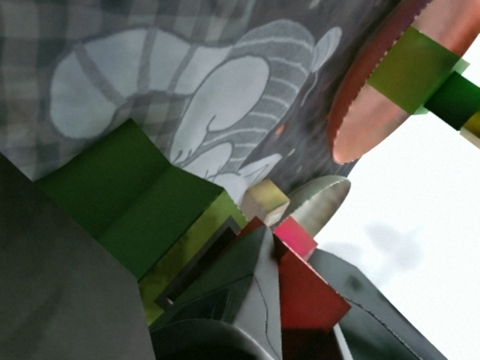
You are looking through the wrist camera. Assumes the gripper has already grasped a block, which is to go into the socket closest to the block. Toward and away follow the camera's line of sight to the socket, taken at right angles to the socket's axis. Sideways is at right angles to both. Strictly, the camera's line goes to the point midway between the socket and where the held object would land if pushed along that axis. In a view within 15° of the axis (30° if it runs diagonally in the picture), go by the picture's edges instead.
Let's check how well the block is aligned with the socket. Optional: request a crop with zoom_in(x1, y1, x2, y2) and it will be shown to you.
zoom_in(110, 90, 380, 360)
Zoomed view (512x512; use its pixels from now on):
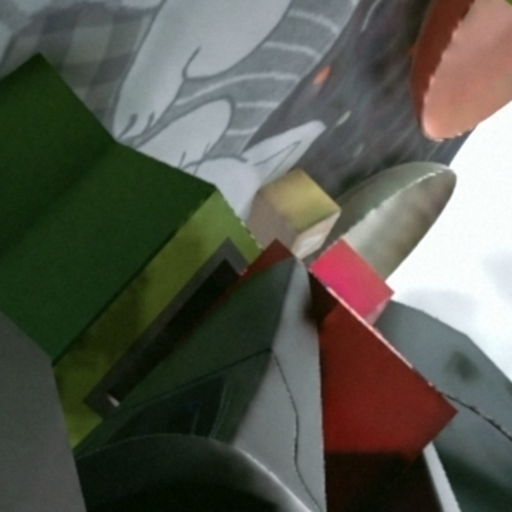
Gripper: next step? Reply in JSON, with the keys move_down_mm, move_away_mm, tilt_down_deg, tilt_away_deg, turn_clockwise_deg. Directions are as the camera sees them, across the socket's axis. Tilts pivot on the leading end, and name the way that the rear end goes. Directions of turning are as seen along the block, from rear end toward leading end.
{"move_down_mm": 10.8, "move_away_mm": -0.4, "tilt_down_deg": -13, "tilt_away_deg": 19, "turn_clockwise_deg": 7}
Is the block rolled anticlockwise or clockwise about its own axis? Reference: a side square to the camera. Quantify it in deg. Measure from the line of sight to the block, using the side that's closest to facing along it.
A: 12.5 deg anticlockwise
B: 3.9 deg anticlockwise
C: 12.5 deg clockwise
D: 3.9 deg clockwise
A
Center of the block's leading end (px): (273, 343)
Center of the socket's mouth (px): (209, 369)
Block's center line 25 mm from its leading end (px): (323, 415)
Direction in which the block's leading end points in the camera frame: [-0.28, -0.23, 0.93]
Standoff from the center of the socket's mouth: 9.6 mm
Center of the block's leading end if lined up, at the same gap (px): (240, 392)
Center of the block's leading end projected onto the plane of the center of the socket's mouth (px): (242, 323)
